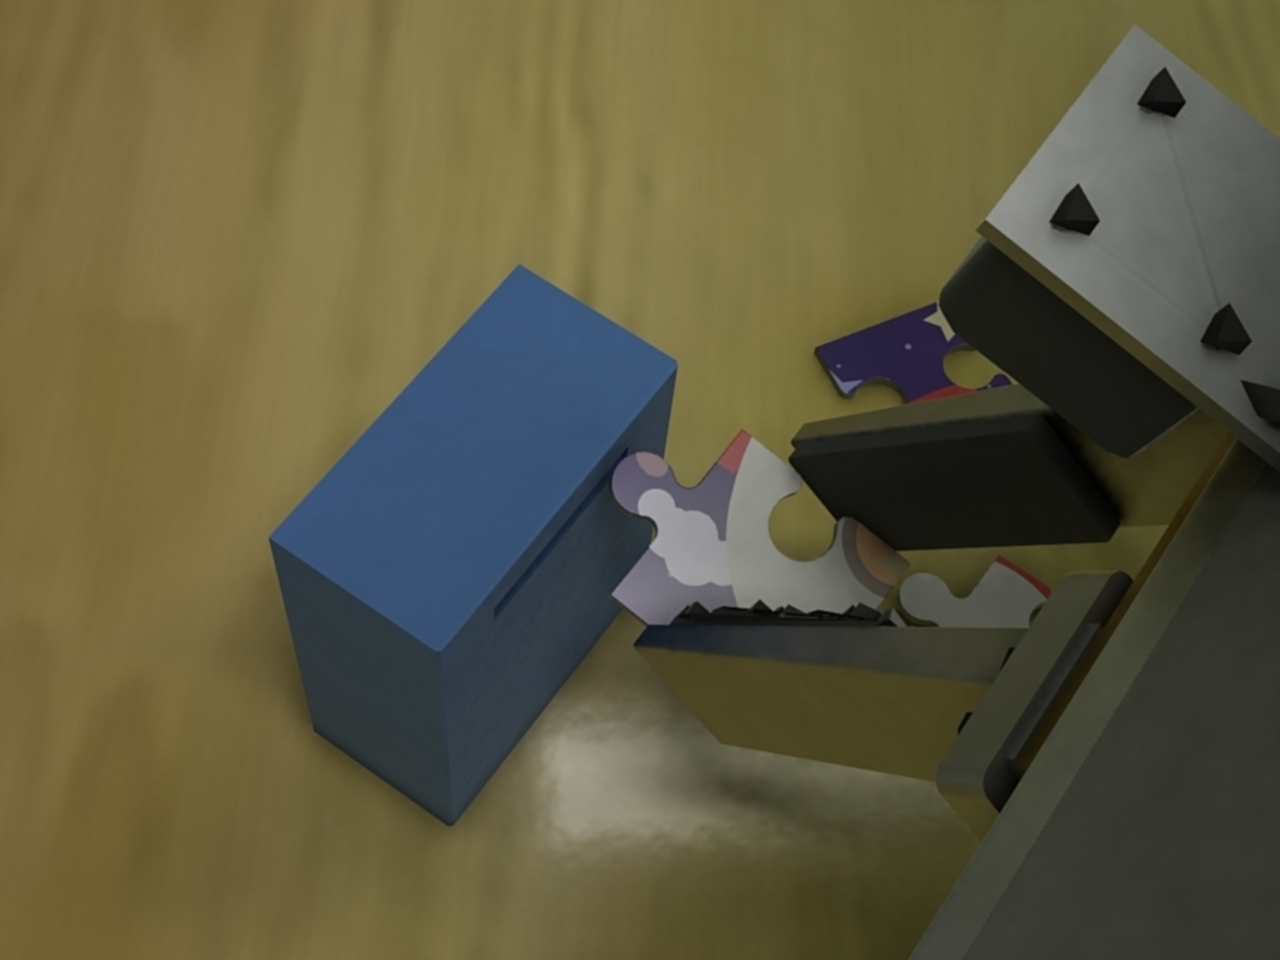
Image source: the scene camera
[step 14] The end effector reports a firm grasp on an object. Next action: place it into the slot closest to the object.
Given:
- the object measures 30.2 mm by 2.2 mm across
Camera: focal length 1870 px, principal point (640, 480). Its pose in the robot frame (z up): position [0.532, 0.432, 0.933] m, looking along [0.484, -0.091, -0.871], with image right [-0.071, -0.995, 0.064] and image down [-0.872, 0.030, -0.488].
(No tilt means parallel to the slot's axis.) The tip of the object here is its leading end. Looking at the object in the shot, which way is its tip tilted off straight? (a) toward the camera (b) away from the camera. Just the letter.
a
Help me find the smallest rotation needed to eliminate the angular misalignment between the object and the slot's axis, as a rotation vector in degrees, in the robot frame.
[-11, 9, 0]
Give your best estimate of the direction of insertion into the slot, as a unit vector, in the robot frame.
[0.63, 0.78, 0.00]
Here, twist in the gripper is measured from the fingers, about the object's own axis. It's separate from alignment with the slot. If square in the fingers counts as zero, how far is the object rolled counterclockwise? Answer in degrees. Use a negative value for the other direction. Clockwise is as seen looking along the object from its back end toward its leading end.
12.2
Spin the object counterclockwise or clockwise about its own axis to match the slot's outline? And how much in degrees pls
Clockwise, 12.7°
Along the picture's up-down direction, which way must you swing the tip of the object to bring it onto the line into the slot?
Downward
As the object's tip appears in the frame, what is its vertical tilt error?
Tip tilted up
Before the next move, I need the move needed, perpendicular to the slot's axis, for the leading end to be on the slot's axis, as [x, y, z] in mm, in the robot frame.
[-8.5, 6.8, -4.9]
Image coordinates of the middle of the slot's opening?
(562, 531)
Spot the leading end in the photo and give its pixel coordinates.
(617, 464)
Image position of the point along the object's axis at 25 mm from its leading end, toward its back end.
(757, 577)
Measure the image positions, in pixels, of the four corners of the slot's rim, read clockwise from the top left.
(628, 445), (626, 459), (493, 621), (493, 609)
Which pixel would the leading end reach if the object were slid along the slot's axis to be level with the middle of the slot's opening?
(609, 459)
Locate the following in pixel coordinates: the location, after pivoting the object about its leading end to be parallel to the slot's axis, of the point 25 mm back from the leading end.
(767, 560)
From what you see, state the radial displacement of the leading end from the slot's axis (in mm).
12 mm
